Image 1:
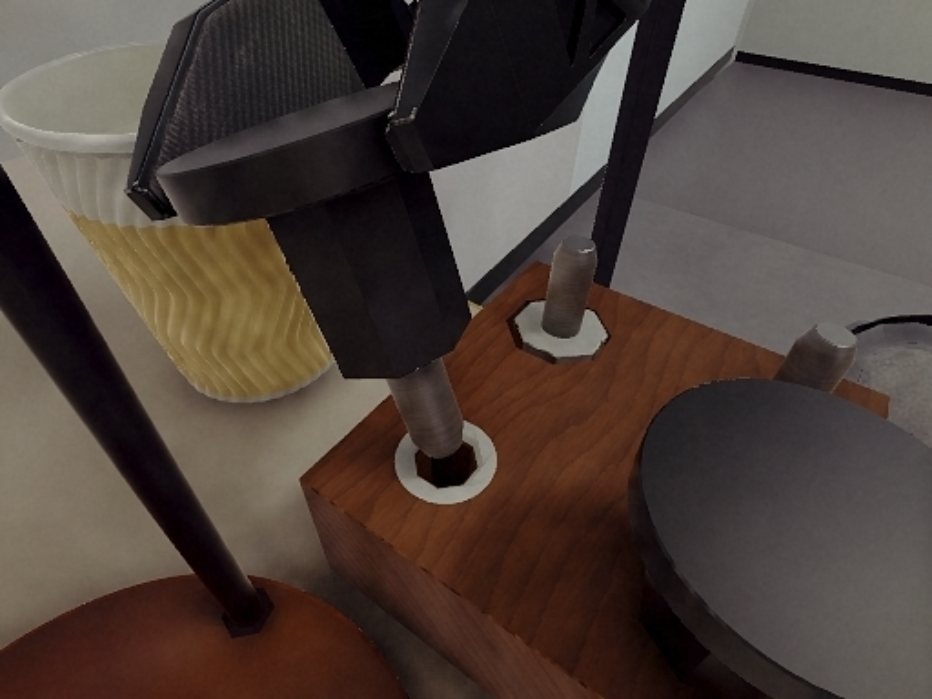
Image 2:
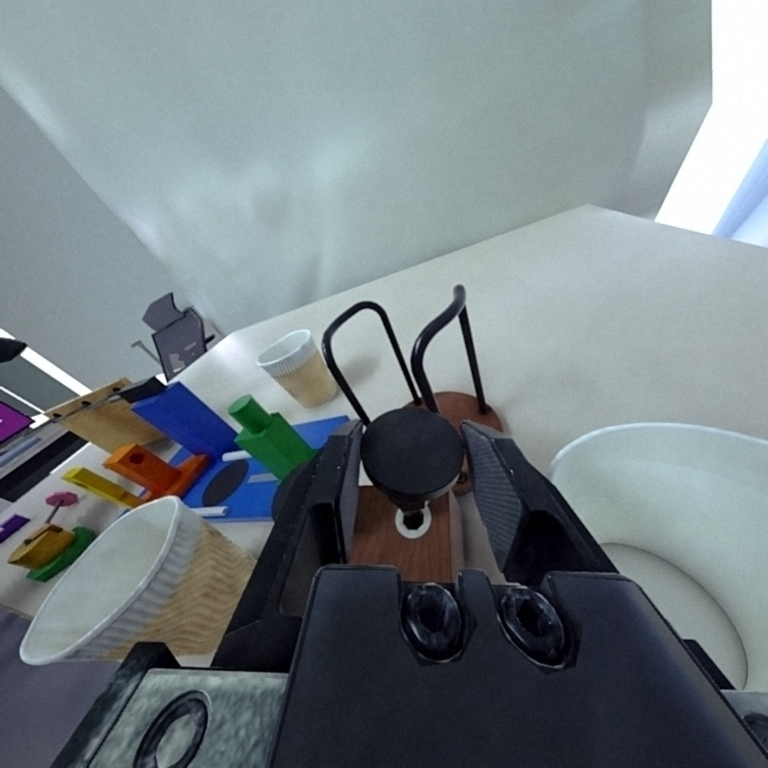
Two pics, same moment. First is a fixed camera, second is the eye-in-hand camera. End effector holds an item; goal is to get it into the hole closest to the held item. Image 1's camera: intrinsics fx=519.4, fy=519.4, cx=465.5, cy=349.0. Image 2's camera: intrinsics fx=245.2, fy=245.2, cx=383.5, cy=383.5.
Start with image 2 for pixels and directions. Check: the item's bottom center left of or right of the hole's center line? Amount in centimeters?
0.03 cm left
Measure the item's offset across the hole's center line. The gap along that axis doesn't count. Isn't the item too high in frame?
Yes
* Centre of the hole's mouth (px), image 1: (445, 457)
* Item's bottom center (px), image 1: (443, 444)
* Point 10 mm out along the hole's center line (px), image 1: (445, 426)
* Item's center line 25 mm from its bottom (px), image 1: (399, 332)
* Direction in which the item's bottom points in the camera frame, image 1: [0.26, 0.81, 0.52]
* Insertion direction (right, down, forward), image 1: [-0.03, 0.73, 0.69]
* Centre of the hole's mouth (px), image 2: (412, 517)
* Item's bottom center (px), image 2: (408, 508)
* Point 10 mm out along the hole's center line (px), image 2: (407, 509)
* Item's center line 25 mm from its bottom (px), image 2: (409, 485)
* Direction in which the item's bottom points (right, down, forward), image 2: [0.04, 0.77, 0.64]
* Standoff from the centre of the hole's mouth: 0.68 cm
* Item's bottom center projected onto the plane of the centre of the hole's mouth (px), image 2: (411, 514)
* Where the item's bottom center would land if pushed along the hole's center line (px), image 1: (443, 465)
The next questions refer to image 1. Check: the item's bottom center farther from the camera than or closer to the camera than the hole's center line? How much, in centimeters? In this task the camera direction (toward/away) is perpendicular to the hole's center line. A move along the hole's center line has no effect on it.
0.18 cm closer
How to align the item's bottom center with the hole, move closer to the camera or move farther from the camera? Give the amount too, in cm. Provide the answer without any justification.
0.18 cm farther
